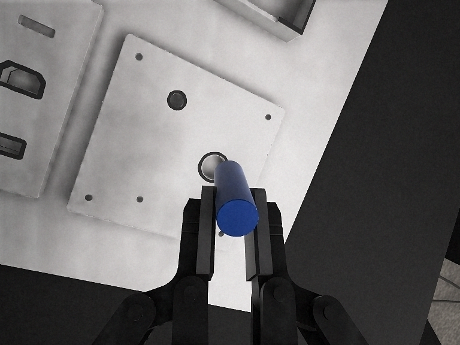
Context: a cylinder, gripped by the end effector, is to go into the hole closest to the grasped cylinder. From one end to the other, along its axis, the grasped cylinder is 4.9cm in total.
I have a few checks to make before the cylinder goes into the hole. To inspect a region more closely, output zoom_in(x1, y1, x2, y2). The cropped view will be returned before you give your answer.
zoom_in(170, 110, 300, 240)
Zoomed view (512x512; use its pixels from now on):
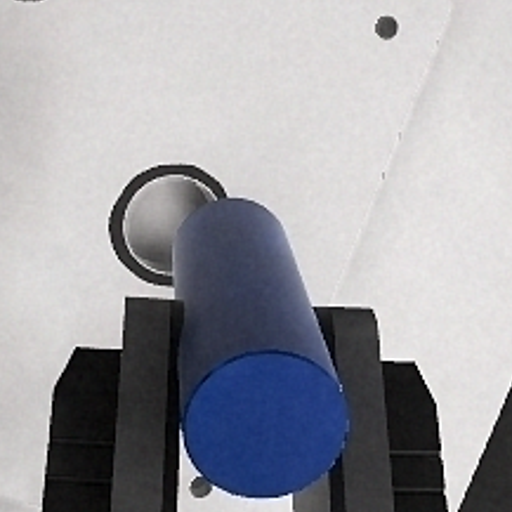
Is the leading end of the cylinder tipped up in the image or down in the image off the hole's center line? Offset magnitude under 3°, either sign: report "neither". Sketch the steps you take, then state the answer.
Leading end at (230, 252)
30 mm back along its center line: (249, 344)
If it were straight, that would be at (302, 305)
The difference has a component of 37.0 px down in the image
At about 8.69 px/mm, that's 37.0 / 8.69 = 4.3 mm
Its back end leans asin(4.3 / 30) = 8° that way, so its leading end points up in the image
Answer: Up
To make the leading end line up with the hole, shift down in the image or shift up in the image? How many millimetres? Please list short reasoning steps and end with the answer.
Leading end at (230, 252), hole at (173, 225)
Gap along the axis ≈ 39.9 mm
Pushed straight in, it lands at (168, 206)
Its miss has a component of 19.0 px up in the image
Scale that way ≈ 5.75 px/mm
Offset = 19.0 / 5.75 = 3.3 mm
Answer: 3.3 mm down
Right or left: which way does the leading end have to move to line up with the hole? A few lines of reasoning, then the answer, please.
Leading end at (230, 252), hole at (173, 225)
Gap along the axis ≈ 39.9 mm
Pushed straight in, it lands at (168, 206)
Its miss has a component of 5.3 px left
Scale that way ≈ 5.72 px/mm
Offset = 5.3 / 5.72 = 0.9 mm
Answer: Right
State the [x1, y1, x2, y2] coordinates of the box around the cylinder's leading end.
[172, 196, 288, 306]
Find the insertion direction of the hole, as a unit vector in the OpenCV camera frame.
[-0.27, -0.19, 0.94]
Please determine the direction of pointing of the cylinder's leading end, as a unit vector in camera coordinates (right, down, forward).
[-0.07, -0.33, 0.94]
